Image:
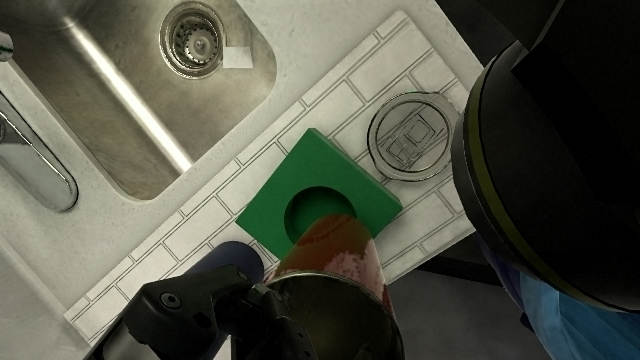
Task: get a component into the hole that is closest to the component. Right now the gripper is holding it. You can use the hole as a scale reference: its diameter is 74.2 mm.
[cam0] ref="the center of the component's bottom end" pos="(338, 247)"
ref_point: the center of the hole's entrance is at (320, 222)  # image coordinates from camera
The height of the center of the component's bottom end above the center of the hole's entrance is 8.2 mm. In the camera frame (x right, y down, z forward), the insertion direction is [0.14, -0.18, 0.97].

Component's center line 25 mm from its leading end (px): (336, 258)
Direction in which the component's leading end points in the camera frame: [0.14, -0.15, 0.98]
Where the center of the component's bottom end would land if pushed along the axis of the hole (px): (339, 244)
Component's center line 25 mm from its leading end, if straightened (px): (336, 258)
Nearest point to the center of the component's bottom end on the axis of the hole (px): (318, 225)
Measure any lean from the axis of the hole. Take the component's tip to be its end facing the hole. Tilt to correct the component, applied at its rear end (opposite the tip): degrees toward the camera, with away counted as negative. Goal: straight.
-2°
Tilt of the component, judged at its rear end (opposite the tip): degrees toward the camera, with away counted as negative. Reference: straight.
2°
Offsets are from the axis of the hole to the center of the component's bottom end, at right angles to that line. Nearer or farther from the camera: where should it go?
nearer
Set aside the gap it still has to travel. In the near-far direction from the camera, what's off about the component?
It's too far from the camera.
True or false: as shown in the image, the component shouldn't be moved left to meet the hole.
False
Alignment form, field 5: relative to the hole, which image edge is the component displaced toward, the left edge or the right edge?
Right edge
